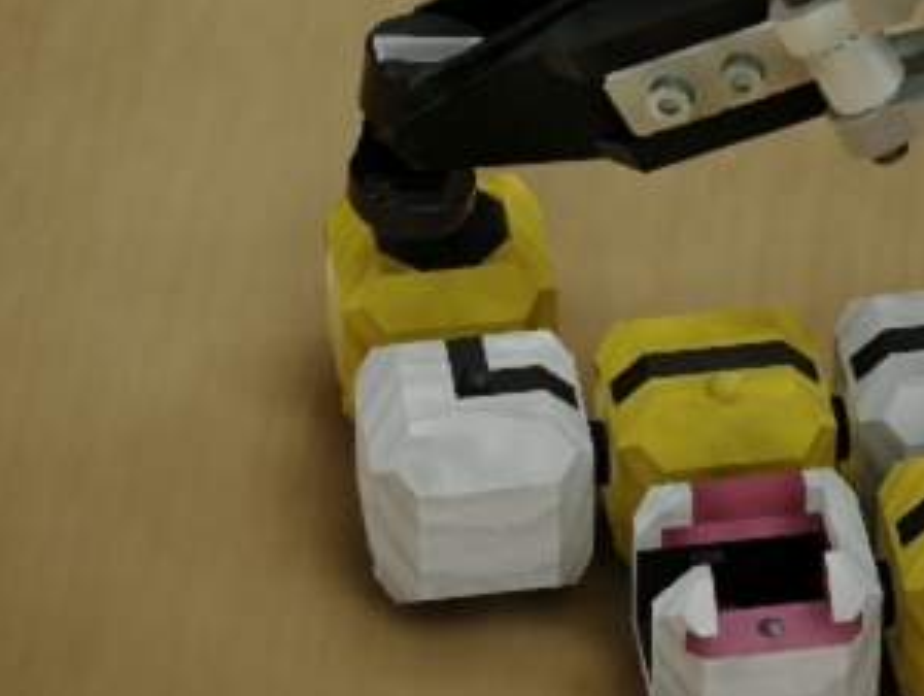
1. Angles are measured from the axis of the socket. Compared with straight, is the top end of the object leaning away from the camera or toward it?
Away
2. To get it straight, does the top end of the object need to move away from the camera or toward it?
Toward
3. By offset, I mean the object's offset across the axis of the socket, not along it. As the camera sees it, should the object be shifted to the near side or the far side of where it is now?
the far side
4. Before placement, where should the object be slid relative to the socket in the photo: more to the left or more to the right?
It should be slid more to the right.
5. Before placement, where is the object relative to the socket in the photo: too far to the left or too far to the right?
It's too far to the left.
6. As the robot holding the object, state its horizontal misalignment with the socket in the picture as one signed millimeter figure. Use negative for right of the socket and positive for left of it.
+4.2 mm
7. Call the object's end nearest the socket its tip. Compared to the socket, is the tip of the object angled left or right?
Left.
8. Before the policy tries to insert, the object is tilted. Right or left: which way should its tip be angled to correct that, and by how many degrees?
Right, 8 degrees
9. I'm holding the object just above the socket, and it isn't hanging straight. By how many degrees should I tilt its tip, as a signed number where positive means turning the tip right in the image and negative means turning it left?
8°
